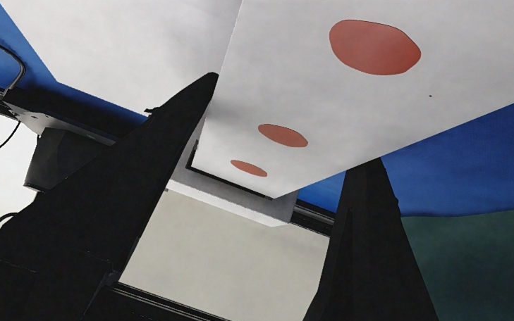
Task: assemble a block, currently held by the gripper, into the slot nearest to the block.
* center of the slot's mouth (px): (234, 170)
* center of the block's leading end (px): (237, 170)
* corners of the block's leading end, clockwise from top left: (200, 142), (282, 174), (274, 198), (191, 166)
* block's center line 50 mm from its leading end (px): (255, 153)
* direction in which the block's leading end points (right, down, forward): [-0.21, 0.18, 0.96]
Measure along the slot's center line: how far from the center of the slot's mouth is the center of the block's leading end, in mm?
Unclear when looking along the axis: about 1 to 26 mm. A side view would settle it.
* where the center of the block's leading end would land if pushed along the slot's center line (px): (236, 172)
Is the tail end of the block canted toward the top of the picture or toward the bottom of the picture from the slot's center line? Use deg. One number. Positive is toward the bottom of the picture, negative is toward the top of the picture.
0.2
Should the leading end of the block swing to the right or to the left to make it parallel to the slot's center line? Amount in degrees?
right, 0.2°
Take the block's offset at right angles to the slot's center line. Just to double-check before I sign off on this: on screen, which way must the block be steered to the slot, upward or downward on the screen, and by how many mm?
Upward, 1.1 mm
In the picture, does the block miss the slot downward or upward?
It misses downward in the picture.
